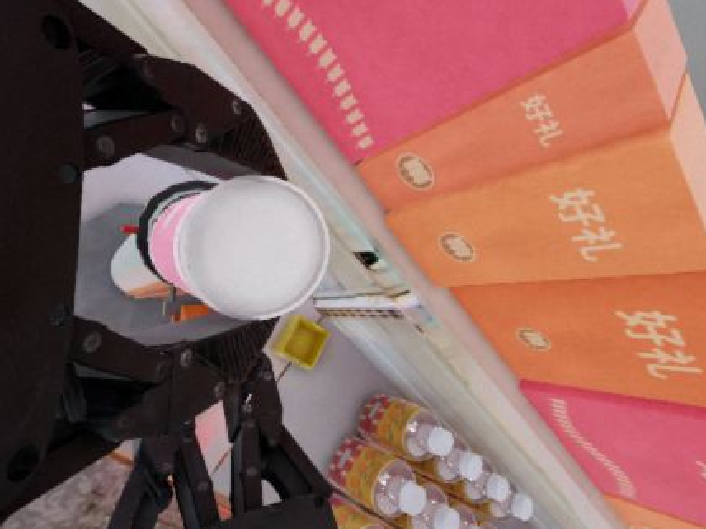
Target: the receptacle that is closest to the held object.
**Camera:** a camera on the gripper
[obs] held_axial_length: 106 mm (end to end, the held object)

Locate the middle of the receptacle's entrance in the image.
[205, 235]
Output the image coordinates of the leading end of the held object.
[206, 244]
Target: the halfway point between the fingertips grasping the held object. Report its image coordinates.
[262, 247]
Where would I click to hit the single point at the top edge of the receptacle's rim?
[209, 189]
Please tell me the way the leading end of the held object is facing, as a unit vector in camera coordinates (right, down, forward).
[-0.64, 0.00, 0.77]
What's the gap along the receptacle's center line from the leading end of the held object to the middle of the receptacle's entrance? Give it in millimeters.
Can't tell exactly from this far: probably 6 to 38 mm. A closer look would help.
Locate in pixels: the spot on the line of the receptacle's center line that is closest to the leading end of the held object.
[216, 229]
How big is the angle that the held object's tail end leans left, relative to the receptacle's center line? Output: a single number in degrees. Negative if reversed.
1
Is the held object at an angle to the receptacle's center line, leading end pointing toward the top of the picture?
Yes
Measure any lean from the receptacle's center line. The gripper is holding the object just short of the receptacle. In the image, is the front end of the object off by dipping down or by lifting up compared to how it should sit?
up
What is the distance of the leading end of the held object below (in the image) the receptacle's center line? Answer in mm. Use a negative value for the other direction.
10.4
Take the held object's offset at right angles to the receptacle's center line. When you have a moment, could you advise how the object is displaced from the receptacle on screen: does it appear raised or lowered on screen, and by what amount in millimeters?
Lowered, 10.4 mm
